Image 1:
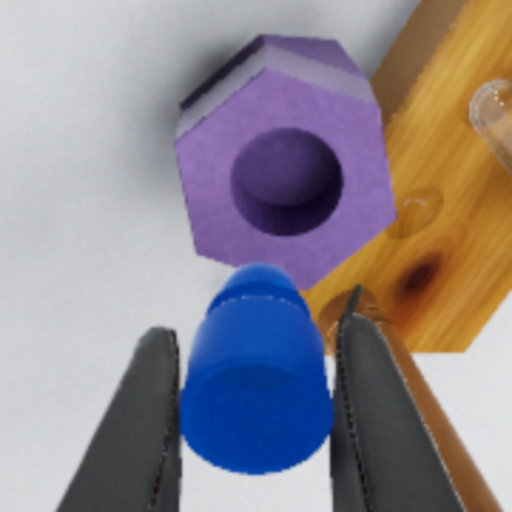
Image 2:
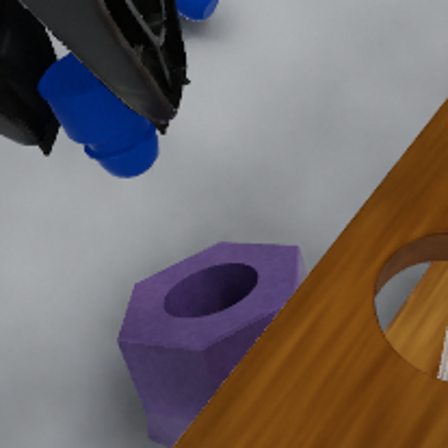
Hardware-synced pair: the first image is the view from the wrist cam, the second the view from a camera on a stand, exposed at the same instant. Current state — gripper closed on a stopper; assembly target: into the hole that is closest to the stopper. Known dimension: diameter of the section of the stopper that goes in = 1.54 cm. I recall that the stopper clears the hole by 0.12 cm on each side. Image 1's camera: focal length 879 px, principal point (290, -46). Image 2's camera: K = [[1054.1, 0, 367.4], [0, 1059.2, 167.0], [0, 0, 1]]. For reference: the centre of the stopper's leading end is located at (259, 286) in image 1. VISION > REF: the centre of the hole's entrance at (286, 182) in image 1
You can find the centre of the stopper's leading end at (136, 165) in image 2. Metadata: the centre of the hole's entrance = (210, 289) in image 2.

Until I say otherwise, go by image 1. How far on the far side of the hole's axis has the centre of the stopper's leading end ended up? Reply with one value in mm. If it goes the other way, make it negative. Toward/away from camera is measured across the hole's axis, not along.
2.6
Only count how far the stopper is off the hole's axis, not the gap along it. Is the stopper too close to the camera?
No.
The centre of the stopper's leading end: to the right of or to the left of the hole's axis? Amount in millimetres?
4.2 mm left
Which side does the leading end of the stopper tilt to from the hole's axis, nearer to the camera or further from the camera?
nearer
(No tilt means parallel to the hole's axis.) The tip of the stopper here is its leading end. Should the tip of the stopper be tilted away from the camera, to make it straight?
Yes
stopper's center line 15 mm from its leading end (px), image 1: (256, 379)
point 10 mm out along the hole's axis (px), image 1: (288, 209)
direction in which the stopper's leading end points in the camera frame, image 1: [-0.02, -0.33, 0.94]
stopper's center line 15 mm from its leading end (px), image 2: (99, 93)
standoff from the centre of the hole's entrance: 27.3 mm
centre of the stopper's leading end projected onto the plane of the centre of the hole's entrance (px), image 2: (185, 300)
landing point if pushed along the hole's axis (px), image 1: (260, 199)
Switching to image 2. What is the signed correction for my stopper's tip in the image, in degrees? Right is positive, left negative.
-6°
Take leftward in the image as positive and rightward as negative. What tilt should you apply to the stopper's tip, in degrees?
6°
